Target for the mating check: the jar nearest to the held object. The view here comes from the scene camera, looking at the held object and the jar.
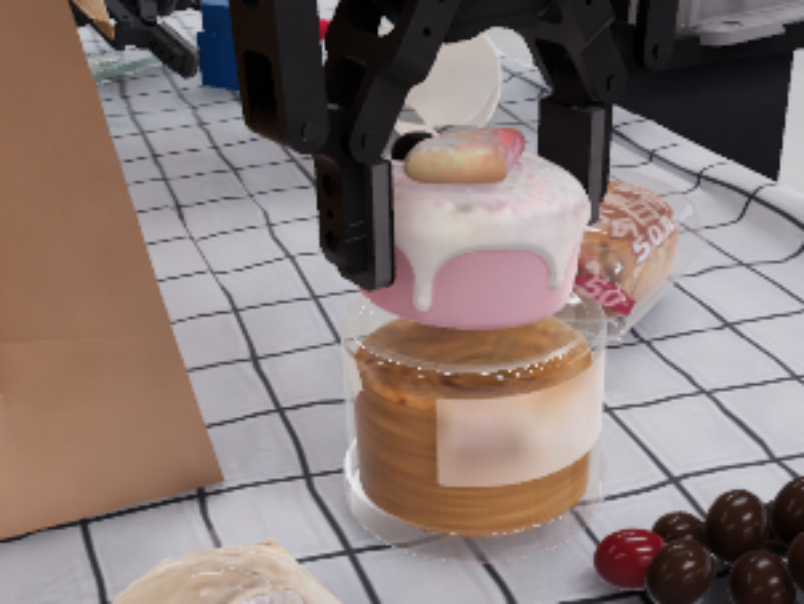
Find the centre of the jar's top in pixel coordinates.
(471, 314)
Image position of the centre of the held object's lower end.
(463, 289)
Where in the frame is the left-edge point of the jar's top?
(341, 317)
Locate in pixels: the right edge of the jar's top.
(604, 310)
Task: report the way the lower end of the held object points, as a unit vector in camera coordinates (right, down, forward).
[-0.02, 0.88, 0.48]
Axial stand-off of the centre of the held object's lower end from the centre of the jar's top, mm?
6.5 mm
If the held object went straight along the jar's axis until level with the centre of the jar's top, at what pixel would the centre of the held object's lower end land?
(463, 308)
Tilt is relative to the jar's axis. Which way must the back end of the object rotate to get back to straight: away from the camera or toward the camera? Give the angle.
Toward the camera, 3°
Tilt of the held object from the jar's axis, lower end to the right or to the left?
Left
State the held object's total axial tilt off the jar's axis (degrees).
6
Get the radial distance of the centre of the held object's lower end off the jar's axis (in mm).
4.5
